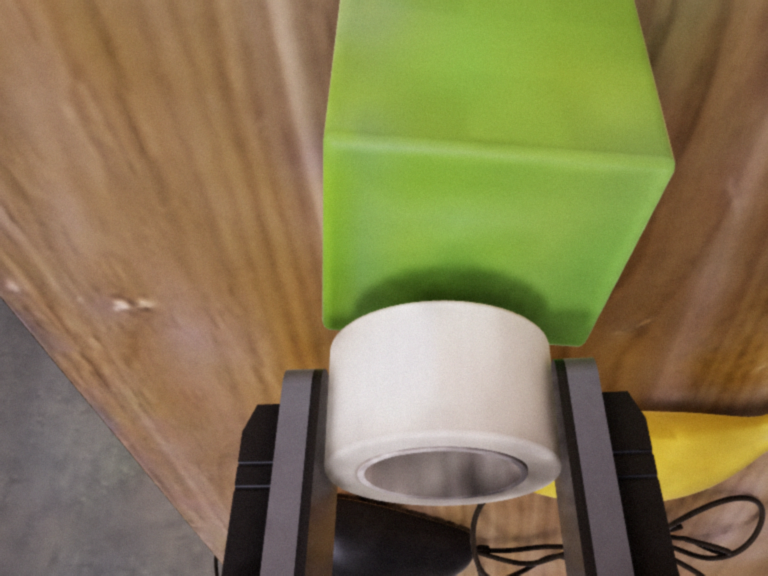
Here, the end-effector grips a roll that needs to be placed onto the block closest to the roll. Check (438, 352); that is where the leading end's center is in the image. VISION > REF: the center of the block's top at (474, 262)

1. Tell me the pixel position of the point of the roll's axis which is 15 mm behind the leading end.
(440, 430)
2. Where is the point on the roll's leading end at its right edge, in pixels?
(548, 349)
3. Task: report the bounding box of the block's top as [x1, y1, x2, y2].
[321, 140, 681, 350]
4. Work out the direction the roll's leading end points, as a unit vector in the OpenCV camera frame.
[0.01, -0.86, 0.50]
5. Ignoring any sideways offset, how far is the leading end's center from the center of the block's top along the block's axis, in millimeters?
12 mm
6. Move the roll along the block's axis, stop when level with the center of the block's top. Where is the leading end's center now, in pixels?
(438, 299)
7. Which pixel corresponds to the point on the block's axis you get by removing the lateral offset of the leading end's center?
(476, 317)
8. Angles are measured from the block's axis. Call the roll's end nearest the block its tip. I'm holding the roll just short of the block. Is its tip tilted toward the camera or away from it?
Toward the camera.
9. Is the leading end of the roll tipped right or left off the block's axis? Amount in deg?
left, 1°
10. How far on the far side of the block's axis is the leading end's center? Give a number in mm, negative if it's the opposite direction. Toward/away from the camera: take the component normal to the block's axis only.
11
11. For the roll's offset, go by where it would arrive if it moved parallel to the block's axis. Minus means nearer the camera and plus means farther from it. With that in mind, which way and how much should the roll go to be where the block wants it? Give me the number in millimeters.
-11 mm
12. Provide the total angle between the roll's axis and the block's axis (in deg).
6°
